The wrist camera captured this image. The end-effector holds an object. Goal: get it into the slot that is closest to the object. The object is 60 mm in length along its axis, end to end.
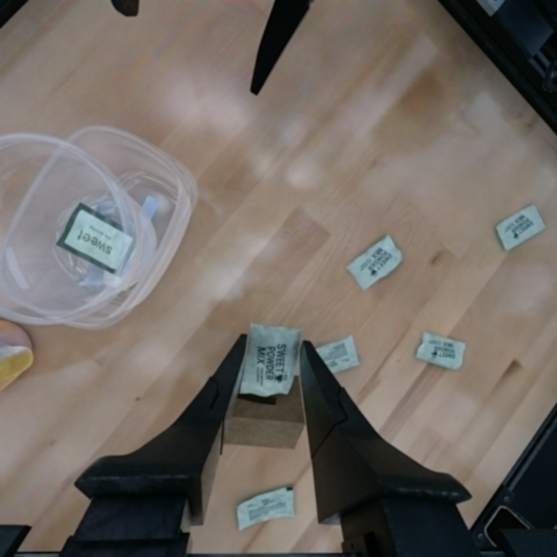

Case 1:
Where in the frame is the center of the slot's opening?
(253, 398)

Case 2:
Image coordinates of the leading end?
(263, 394)

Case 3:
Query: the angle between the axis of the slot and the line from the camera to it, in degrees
33 degrees

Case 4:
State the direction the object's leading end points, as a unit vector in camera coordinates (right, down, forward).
[-0.17, 0.89, 0.41]

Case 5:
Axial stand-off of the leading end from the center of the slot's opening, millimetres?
10 mm

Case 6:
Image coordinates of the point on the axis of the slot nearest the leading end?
(256, 389)

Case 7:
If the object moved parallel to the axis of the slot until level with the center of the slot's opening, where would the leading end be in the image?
(261, 403)

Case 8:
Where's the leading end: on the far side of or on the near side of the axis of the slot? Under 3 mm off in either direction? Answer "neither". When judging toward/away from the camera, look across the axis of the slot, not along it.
neither

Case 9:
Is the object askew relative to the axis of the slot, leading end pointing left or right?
right

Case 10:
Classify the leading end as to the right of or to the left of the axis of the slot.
right

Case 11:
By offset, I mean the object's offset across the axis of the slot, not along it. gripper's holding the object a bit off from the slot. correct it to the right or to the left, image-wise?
to the left
